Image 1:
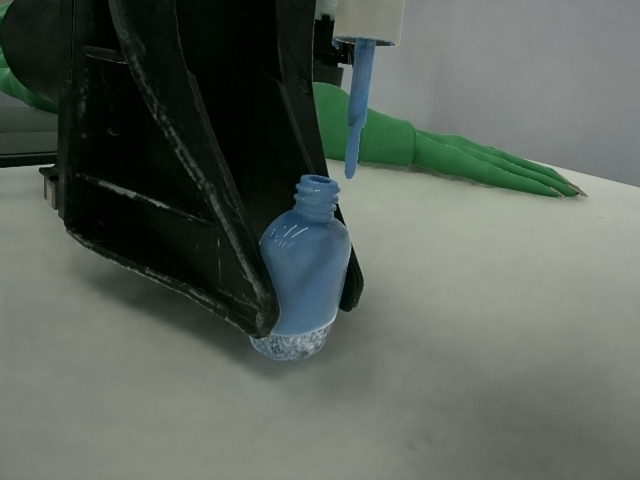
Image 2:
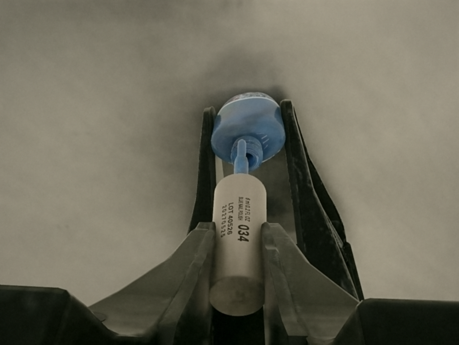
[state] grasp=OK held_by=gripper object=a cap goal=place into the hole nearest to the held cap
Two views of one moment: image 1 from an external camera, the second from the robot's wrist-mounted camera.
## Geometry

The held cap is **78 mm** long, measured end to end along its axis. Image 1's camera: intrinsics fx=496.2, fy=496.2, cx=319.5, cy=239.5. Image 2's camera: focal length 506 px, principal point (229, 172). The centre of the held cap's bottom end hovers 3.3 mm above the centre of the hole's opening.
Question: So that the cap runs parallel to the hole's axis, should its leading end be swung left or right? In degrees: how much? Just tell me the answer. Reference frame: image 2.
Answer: right, 1 degree

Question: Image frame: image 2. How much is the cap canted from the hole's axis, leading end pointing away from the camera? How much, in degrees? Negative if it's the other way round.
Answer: -6

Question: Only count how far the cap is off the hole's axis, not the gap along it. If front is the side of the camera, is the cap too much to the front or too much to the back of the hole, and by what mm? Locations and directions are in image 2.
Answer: Too much to the front, 9.8 mm.

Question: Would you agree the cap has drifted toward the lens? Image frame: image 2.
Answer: Yes
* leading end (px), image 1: (349, 178)
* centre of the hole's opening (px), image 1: (319, 179)
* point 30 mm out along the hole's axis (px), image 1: (340, 68)
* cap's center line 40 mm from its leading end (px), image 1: (369, 17)
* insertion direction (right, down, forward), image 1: [-0.18, 0.92, 0.34]
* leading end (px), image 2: (242, 140)
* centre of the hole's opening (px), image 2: (246, 160)
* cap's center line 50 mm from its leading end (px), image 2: (239, 226)
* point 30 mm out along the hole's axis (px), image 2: (244, 199)
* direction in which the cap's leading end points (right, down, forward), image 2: [0.04, -0.56, 0.83]
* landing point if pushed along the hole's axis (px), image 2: (242, 137)
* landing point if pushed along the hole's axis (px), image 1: (346, 190)
